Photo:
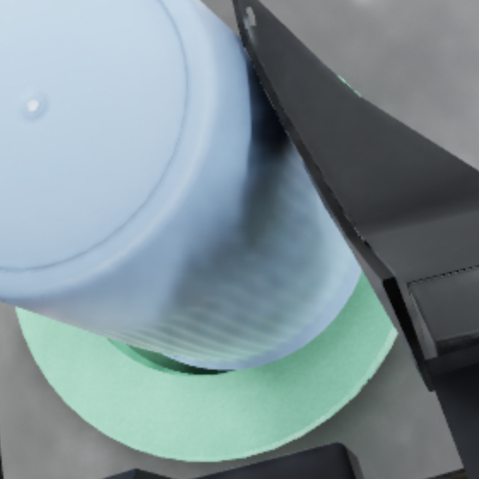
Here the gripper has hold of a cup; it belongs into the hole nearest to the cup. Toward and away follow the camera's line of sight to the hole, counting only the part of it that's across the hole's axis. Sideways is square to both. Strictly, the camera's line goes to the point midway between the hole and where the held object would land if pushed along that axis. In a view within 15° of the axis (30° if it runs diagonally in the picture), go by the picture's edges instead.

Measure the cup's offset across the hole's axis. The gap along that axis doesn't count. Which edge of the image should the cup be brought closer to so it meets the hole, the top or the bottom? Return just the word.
bottom
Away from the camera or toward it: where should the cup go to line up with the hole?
Away from it
